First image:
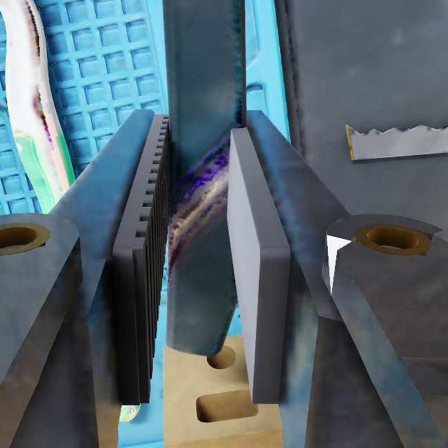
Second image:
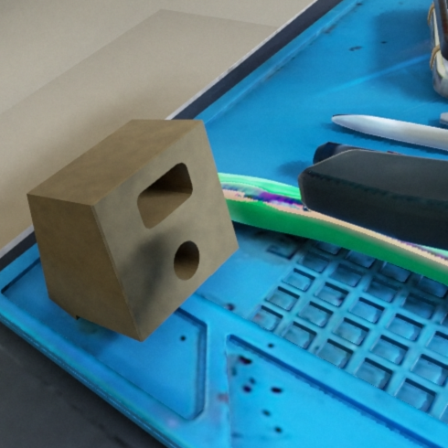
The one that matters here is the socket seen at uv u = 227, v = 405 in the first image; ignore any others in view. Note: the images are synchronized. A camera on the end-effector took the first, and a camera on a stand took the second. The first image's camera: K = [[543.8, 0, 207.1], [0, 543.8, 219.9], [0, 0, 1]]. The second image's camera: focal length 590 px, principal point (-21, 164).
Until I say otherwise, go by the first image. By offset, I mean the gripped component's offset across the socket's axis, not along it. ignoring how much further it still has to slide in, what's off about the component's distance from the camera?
it's too close

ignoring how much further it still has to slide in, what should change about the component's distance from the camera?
make it farther

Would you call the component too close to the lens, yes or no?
Yes

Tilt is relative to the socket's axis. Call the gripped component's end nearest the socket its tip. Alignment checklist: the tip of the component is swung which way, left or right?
left

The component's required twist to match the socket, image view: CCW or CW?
CCW

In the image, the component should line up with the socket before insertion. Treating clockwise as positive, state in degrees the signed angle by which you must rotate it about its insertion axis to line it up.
-5°

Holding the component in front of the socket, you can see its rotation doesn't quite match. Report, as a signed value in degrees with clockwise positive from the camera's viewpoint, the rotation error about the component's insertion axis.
+5 degrees

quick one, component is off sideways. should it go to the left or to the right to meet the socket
to the right

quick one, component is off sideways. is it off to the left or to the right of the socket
to the left
